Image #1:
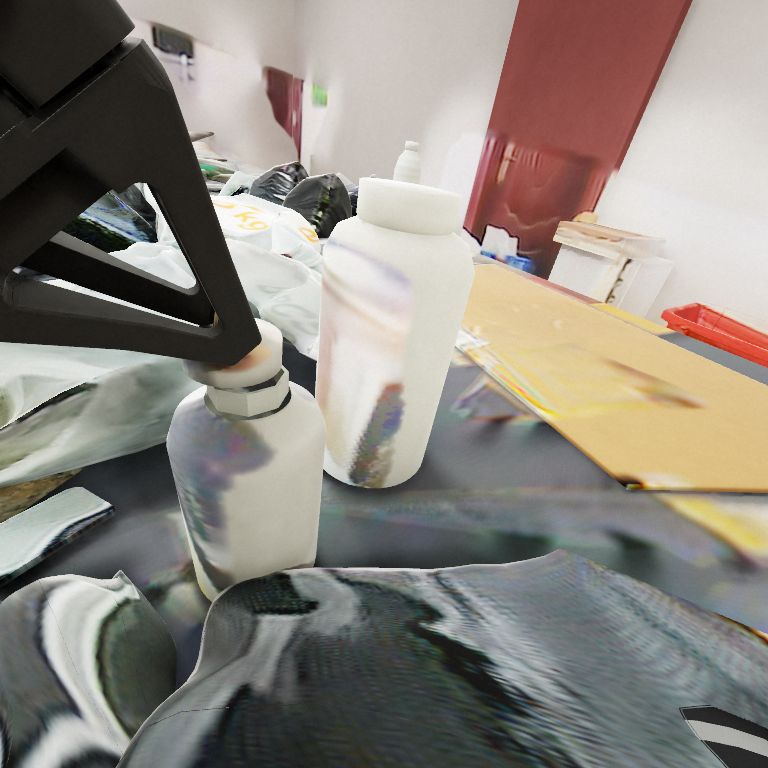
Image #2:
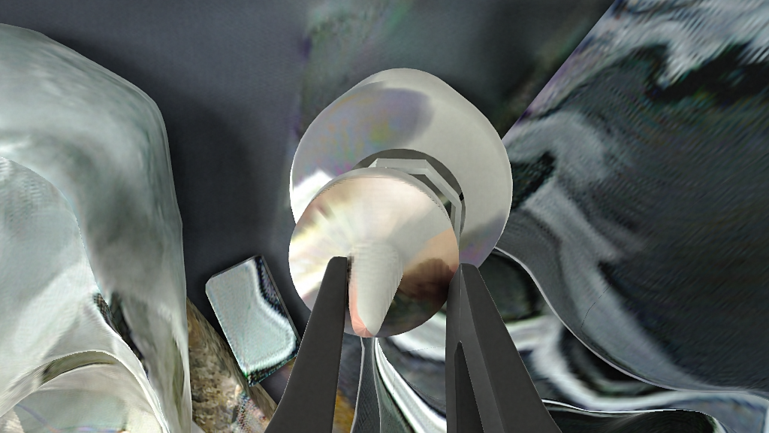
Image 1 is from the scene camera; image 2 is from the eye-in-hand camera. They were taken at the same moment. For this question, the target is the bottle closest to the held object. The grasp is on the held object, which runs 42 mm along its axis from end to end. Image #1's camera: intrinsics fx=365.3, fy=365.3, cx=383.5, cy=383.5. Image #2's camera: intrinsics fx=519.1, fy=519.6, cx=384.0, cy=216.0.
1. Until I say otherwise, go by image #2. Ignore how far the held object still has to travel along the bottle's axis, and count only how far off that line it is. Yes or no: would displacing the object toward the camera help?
Yes
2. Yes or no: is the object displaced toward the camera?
No
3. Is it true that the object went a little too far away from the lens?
Yes
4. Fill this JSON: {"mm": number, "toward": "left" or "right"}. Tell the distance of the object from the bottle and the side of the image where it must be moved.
{"mm": 5, "toward": "right"}
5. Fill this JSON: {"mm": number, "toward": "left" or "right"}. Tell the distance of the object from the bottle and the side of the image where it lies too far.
{"mm": 5, "toward": "left"}
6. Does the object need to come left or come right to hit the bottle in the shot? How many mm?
Right, 5 mm
